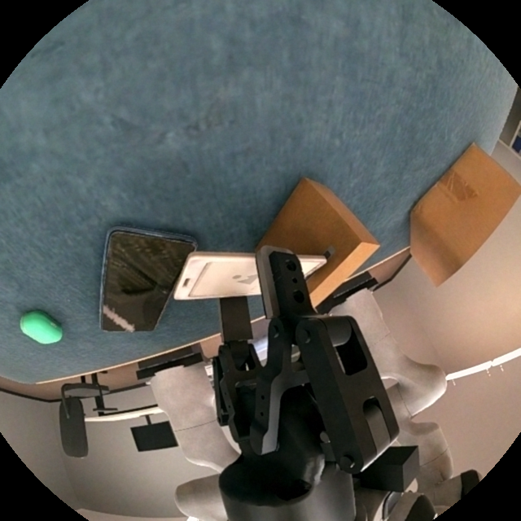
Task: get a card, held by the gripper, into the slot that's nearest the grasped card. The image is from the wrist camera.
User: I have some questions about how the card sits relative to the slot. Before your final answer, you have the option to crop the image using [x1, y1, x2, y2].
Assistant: [180, 160, 390, 370]
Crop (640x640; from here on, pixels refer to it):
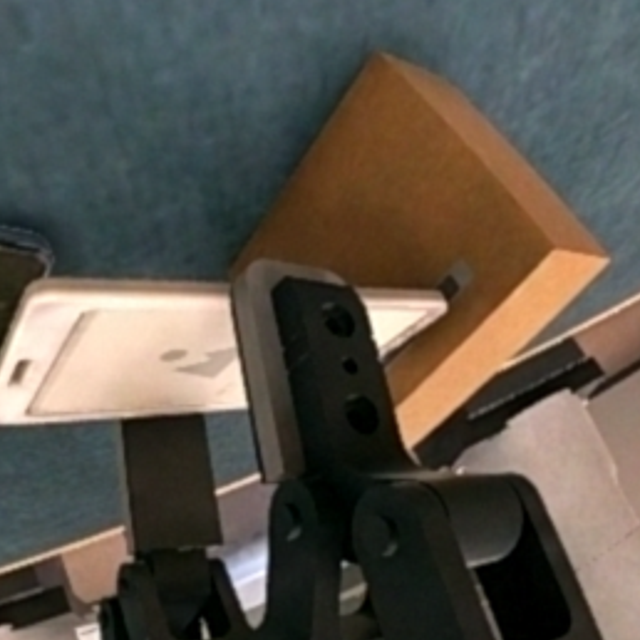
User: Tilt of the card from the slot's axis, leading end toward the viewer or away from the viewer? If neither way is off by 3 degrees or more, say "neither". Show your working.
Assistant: If it were straight, the card would be seen about 41° from end-on
It's seen about 46° from end-on
Its back end leans 46 - 41 = 5° away from the viewer, so its leading end points toward the viewer
=> Toward
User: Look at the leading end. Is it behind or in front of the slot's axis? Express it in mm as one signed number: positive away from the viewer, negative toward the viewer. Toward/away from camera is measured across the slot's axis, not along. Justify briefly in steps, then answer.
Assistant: Leading end at (376, 352), slot at (387, 354)
Gap along the axis ≈ 3.1 mm
Pushed straight in, it lands at (384, 351)
Its miss has a component of 2.5 px away from the viewer
Scale that way ≈ 2.91 px/mm
Offset = 2.5 / 2.91 = 0.9 mm
=> 0.9
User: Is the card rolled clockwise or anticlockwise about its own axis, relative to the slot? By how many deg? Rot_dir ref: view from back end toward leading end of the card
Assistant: Clockwise, 12 degrees
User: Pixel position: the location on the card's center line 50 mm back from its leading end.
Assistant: (205, 359)
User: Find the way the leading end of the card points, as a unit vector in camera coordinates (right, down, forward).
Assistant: [0.84, 0.01, 0.54]
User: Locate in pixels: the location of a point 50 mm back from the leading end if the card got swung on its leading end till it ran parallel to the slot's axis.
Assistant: (214, 361)
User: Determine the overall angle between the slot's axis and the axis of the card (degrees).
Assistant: 4 degrees
